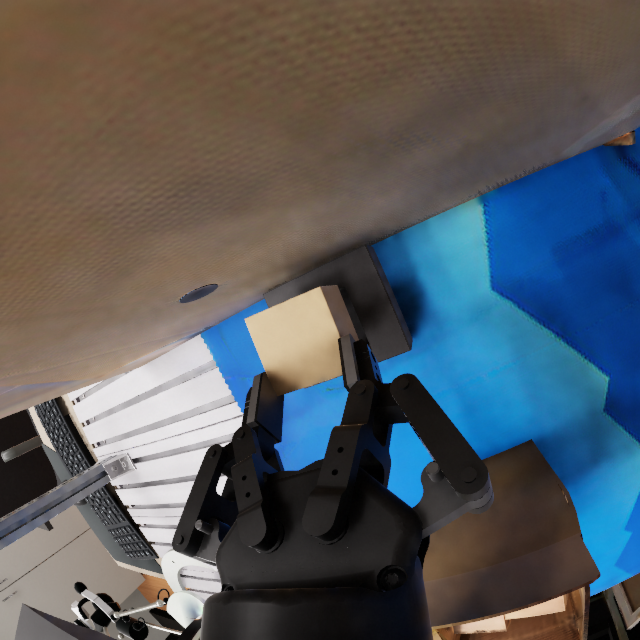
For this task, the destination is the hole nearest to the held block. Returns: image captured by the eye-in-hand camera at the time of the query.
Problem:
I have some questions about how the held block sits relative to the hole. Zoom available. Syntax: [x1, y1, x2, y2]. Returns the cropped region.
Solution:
[250, 230, 440, 420]
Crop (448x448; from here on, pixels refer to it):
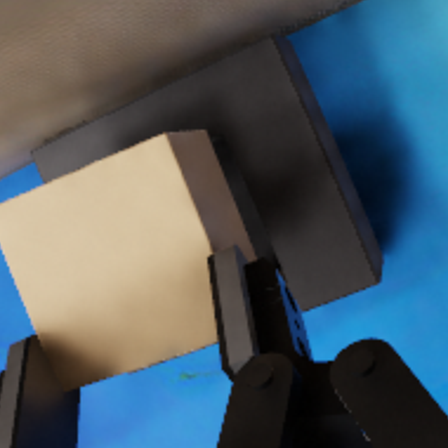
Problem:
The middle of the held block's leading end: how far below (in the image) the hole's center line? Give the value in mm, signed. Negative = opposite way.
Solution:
-3.3
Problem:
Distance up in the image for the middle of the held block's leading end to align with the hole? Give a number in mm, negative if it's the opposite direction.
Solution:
-3.3
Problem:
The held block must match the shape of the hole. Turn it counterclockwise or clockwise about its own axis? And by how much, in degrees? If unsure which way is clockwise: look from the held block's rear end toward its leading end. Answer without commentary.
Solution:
counterclockwise, 2°
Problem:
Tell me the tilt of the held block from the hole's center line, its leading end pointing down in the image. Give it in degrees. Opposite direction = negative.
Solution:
2
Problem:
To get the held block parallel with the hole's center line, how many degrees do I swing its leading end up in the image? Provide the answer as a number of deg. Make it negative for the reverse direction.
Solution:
2
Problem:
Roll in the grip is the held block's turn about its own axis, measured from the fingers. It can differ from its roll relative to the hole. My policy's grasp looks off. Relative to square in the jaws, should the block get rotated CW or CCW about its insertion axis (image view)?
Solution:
CCW
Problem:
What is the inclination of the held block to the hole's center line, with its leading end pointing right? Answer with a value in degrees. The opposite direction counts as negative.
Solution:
-4
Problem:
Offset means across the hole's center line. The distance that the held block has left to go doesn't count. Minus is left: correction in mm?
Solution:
1.7 mm
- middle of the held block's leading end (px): (160, 238)
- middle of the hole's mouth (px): (184, 238)
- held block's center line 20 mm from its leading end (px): (142, 249)
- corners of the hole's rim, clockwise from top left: (85, 195), (223, 132), (287, 283), (147, 335)
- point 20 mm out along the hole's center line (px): (165, 250)
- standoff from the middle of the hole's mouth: 19.0 mm
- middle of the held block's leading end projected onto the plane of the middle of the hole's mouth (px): (178, 227)
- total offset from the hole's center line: 3.7 mm
